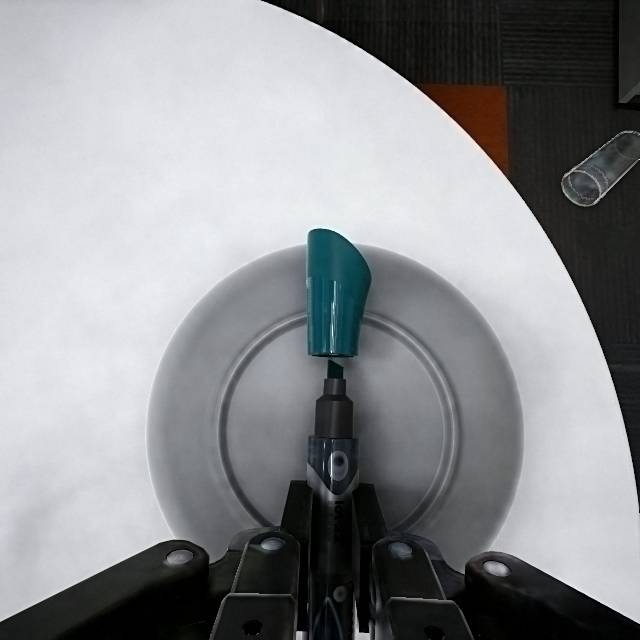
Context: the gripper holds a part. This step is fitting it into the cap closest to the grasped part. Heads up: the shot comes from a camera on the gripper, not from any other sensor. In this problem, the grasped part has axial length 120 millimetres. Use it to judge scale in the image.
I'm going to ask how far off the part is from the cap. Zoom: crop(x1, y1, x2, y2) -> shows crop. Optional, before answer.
crop(250, 350, 370, 470)
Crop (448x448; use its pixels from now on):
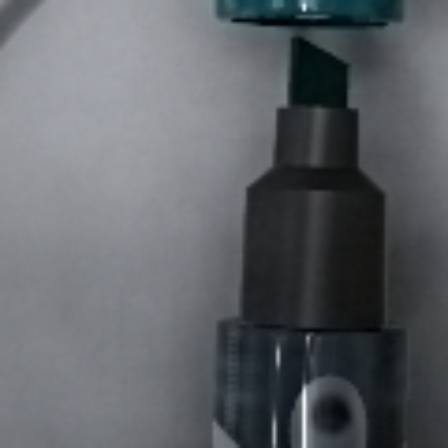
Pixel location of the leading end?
x=310, y=37
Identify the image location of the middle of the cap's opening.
x=309, y=22
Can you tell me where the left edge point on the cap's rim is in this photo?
x=230, y=19
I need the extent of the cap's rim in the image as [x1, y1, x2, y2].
[230, 16, 389, 27]
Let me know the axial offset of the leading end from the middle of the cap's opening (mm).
1.2 mm
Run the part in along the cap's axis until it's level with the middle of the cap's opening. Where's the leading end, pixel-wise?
x=311, y=24
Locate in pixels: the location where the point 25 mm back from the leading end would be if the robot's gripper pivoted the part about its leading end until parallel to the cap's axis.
x=302, y=331
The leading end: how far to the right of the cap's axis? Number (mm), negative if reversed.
0.1
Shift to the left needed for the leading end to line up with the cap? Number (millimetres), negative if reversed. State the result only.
0.1
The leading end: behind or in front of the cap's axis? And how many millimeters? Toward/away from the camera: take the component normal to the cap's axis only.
Unclear from this view: probably between 13.0 mm in front and 8.0 mm behind. A closer look or another angle would help.
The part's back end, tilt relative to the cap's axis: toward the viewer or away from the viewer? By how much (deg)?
toward, 3°
